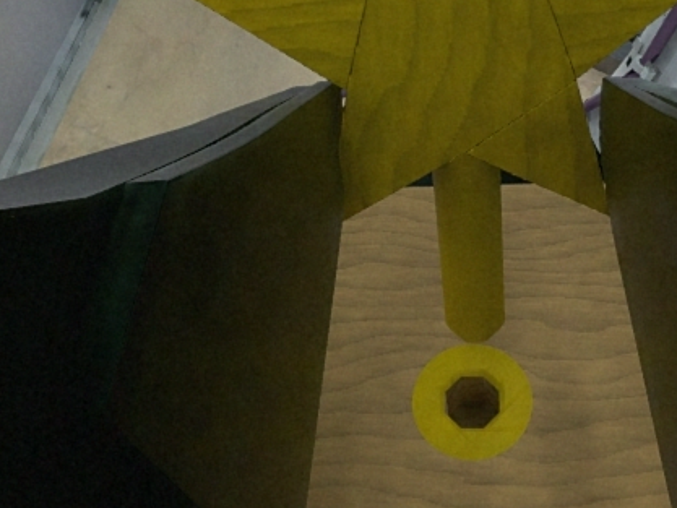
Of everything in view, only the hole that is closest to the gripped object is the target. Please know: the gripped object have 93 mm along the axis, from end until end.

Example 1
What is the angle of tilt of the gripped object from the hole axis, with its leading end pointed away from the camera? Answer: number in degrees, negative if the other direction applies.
-13.8
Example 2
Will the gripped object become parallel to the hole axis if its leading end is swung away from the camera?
yes
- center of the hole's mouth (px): (472, 399)
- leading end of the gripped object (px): (475, 325)
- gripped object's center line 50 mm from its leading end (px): (460, 77)
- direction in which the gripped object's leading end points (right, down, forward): [0.06, 0.82, 0.57]
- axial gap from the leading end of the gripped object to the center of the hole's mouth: 29.7 mm
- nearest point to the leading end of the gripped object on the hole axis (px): (465, 327)
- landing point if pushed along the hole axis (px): (480, 398)
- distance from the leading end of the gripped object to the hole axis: 1.7 mm
